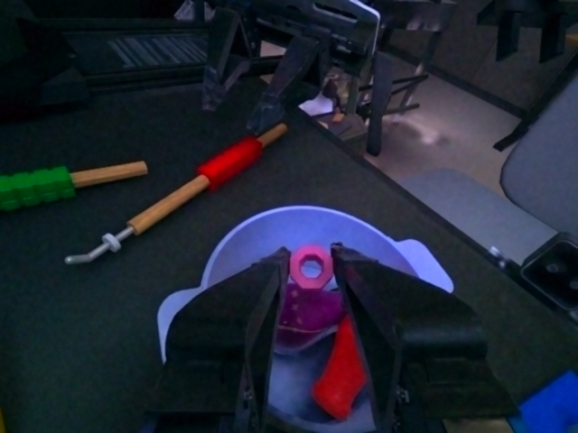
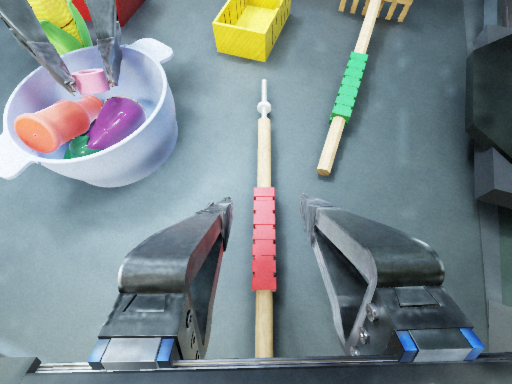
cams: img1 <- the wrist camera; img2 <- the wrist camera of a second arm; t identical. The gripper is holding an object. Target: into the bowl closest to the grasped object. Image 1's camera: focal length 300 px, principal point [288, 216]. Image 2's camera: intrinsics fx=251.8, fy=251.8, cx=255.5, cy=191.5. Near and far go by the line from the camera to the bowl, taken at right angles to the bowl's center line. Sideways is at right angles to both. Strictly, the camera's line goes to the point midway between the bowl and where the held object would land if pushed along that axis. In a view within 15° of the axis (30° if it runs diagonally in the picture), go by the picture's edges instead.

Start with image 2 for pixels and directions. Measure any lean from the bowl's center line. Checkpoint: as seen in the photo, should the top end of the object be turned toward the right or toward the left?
left
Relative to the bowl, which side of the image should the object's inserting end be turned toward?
Right
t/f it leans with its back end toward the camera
false
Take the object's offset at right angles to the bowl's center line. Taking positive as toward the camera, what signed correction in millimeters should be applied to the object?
-7 mm
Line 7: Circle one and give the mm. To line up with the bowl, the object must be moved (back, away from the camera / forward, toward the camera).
Back, away from the camera, 7 mm
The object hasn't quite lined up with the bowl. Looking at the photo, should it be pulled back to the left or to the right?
It should be pulled back to the left.
